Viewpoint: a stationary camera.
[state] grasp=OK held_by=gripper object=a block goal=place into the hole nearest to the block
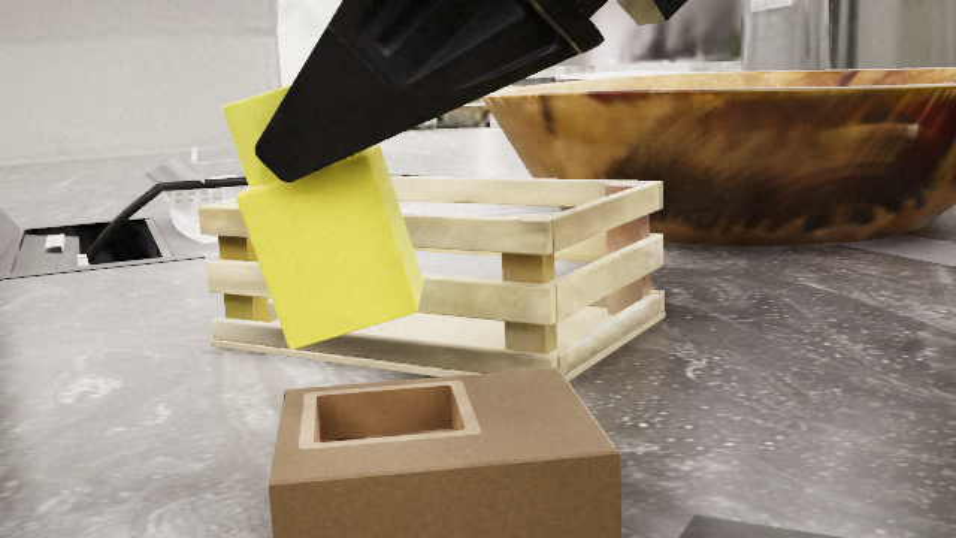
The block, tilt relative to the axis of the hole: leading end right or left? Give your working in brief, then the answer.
Leading end at (360, 314)
50 mm back along its center line: (293, 119)
If it were straight, that would be at (346, 109)
The difference has a component of 53.0 px left
At about 4.25 px/mm, that's 53.0 / 4.25 = 12.5 mm
Its top leans asin(12.5 / 50) = 14° that way, so its leading end points right
Answer: Right
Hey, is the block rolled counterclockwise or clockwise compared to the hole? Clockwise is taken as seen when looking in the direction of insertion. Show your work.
Across its leading end, its midline runs from (299, 332) to (421, 296)
Matched to the hole, that would run from (298, 334) to (421, 294)
So it's rolled about 7° clockwise
Answer: Clockwise
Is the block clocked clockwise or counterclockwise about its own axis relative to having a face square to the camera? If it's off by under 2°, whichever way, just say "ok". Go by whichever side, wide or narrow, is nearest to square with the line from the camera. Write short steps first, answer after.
Across its leading end, its midline runs from (299, 332) to (421, 296)
Square to the camera, that would run from (298, 335) to (420, 293)
So it's rolled about 10° clockwise
Answer: Clockwise
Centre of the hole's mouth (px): (387, 411)
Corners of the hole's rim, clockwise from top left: (316, 395), (450, 384), (466, 430), (313, 443)
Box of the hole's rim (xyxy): [313, 384, 466, 443]
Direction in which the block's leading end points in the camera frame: [0.29, 0.93, 0.21]
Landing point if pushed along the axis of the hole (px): (367, 415)
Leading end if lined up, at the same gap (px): (380, 311)
